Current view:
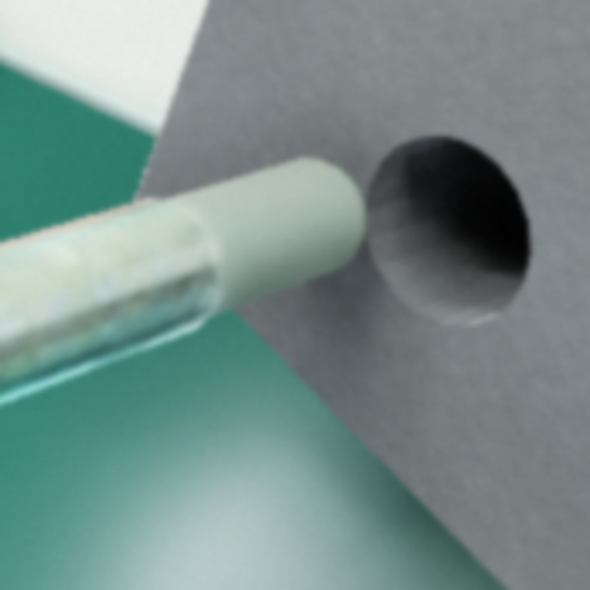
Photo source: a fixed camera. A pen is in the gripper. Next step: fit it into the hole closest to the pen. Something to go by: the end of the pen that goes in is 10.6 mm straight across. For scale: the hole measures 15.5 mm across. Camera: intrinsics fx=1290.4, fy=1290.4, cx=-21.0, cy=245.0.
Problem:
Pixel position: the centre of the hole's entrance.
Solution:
(442, 231)

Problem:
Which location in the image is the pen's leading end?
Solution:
(326, 211)

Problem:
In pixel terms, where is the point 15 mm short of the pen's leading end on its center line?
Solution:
(196, 255)

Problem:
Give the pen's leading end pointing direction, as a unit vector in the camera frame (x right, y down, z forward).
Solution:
[0.82, -0.25, 0.52]

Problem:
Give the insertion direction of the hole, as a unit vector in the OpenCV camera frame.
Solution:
[0.82, -0.22, 0.53]

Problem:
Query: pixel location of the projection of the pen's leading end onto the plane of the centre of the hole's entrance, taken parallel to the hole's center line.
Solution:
(355, 202)

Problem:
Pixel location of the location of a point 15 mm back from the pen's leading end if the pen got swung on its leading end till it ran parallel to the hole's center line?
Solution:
(196, 250)

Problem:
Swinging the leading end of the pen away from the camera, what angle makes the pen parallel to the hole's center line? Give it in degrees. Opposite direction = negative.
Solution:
+1

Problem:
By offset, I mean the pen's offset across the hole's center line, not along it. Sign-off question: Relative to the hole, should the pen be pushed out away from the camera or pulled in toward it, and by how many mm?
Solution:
In toward the camera, 7.6 mm

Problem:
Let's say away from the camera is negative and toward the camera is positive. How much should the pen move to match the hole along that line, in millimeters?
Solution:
+7.6 mm

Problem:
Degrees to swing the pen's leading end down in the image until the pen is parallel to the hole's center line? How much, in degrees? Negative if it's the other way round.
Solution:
+1
